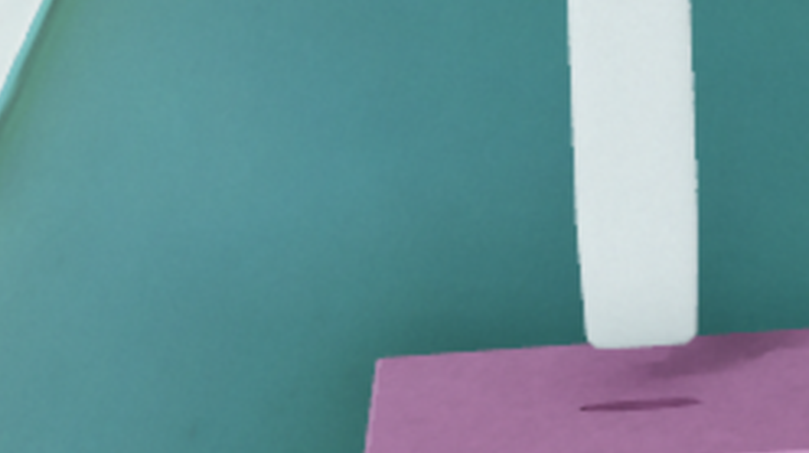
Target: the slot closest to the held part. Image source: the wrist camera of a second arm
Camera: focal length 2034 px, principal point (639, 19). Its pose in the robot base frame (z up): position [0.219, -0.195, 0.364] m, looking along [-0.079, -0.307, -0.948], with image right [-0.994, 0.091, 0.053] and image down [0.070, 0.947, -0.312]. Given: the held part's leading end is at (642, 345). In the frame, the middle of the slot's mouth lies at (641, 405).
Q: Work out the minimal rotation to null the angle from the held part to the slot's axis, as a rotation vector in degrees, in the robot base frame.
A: [1, 0, 0]

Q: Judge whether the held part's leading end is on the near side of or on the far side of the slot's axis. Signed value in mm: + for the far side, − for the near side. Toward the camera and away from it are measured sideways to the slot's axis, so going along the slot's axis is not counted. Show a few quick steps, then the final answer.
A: Leading end at (642, 345), slot at (641, 405)
Gap along the axis ≈ 6.6 mm
Pushed straight in, it lands at (644, 384)
Its miss has a component of 20.1 px to the far side
Scale that way ≈ 3.01 px/mm
Offset = 20.1 / 3.01 = 6.7 mm
So: 6.7

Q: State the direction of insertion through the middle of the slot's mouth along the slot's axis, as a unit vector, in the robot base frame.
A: [0.00, 0.83, -0.56]

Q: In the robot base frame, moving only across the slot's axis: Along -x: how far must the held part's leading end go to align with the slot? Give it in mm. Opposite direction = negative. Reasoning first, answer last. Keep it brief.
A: Move right ≈ -0.6 mm, along [-1.00, 0.04, 0.06]
Move to the far side ≈ -6.7 mm, along [-0.07, -0.56, -0.83]
x: -0.6 × -1.0 + -6.7 × -0.07 = 1.1 mm
So: -1.1

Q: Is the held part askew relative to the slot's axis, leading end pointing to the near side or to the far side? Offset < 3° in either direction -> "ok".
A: ok

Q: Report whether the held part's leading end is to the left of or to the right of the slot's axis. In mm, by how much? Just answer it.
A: Right, 0.6 mm
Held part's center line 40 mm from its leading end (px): (631, 98)
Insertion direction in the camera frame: [0.05, 0.96, 0.28]
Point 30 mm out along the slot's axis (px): (631, 218)
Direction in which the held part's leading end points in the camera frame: [0.04, 0.95, 0.30]
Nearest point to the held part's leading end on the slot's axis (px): (639, 365)
